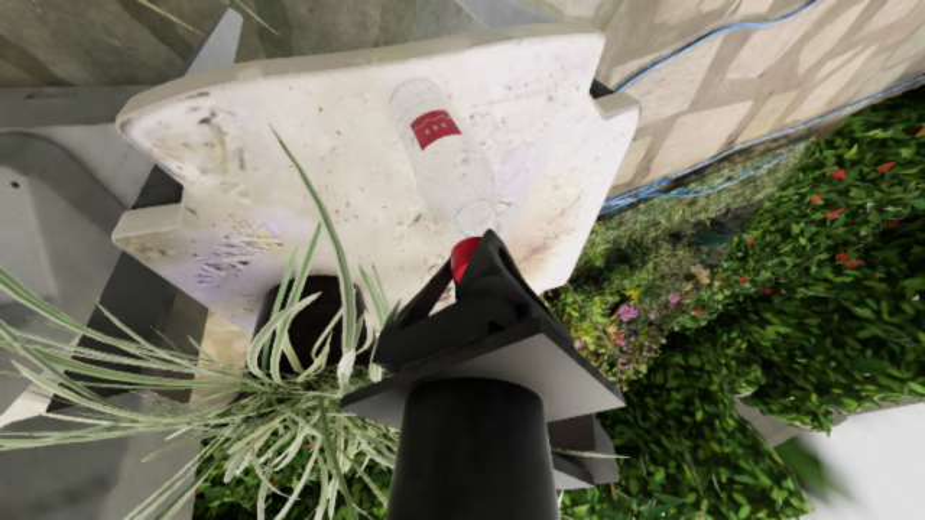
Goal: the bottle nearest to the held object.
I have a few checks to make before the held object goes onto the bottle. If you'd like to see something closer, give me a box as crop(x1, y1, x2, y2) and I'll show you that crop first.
crop(380, 180, 530, 330)
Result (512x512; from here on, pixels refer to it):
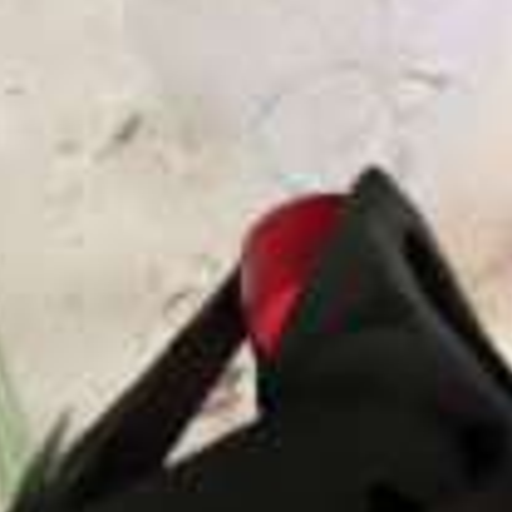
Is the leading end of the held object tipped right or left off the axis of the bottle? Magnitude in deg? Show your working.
Leading end at (320, 248)
10 mm back along its center line: (327, 289)
If it were straight, that would be at (339, 287)
The difference has a component of 11.3 px left
At about 5.32 px/mm, that's 11.3 / 5.32 = 2.1 mm
Its rear end leans asin(2.1 / 10) = 12° that way, so its leading end points right
Answer: 12° right
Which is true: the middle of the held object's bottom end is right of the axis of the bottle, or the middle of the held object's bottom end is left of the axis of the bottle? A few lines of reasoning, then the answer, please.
Leading end at (320, 248), bottle at (354, 180)
Gap along the axis ≈ 10.0 mm
Pushed straight on, it lands at (302, 211)
Its miss has a component of 59.6 px left
Scale that way ≈ 5.04 px/mm
Offset = 59.6 / 5.04 = 11.8 mm
Answer: left
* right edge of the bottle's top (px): (411, 150)
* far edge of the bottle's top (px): (369, 214)
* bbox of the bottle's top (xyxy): [294, 131, 412, 224]
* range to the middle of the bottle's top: 19.8 cm
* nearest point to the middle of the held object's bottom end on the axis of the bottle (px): (373, 216)
